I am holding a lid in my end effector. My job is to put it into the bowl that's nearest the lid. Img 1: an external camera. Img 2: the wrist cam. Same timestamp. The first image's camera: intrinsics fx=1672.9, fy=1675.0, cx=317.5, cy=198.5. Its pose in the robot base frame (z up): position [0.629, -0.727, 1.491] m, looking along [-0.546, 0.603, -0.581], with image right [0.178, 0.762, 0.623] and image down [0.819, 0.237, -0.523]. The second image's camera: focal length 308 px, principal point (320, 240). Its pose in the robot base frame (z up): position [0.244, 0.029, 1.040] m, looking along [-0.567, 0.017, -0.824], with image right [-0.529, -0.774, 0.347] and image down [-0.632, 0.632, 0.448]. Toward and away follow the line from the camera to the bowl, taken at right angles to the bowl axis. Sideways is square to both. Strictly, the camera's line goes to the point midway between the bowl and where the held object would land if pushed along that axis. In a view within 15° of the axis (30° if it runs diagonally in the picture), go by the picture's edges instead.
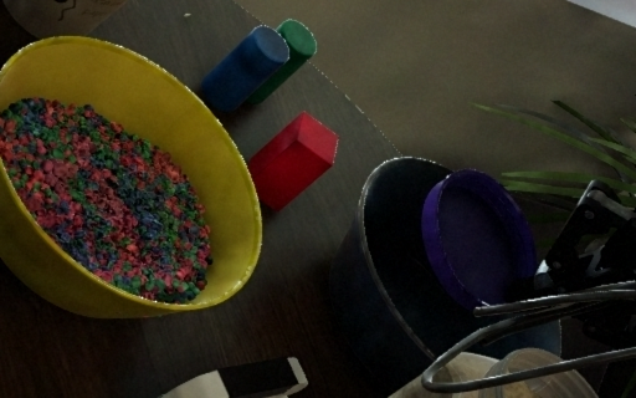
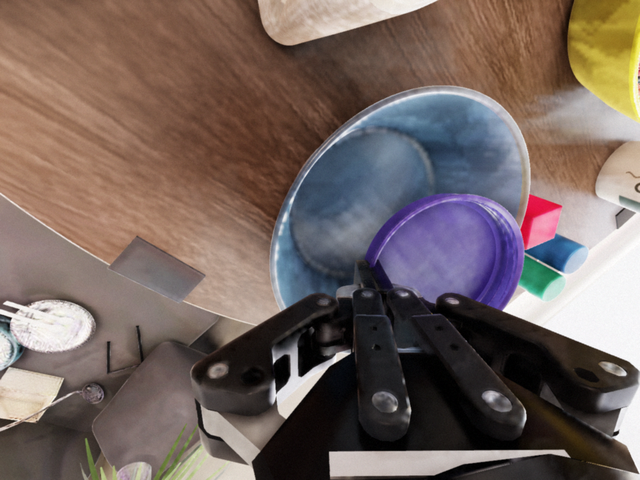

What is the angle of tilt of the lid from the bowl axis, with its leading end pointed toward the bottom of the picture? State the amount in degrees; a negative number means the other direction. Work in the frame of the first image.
-11

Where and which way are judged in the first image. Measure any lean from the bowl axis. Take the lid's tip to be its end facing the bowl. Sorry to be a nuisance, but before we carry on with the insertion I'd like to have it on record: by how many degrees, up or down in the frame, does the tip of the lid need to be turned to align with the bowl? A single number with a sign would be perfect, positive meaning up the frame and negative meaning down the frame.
-11°

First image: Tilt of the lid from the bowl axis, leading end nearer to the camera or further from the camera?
Further

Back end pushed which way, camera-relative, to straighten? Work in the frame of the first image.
Away from the camera.

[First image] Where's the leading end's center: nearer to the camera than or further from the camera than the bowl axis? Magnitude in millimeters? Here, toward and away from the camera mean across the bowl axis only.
Further, 6.2 mm
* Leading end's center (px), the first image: (469, 247)
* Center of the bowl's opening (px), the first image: (463, 274)
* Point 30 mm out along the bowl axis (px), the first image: (495, 250)
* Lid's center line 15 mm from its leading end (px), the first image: (487, 239)
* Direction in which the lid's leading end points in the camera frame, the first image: [-0.68, 0.33, 0.65]
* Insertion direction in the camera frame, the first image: [-0.62, 0.52, 0.58]
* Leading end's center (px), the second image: (433, 268)
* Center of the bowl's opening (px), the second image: (411, 247)
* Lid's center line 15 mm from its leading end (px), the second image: (447, 279)
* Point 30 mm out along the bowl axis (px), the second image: (445, 274)
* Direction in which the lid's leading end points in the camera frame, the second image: [-0.19, -0.34, 0.92]
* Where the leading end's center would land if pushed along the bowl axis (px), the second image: (420, 258)
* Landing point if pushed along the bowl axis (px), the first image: (457, 257)

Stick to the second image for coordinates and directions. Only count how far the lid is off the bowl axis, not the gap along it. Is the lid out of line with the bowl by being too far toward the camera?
No
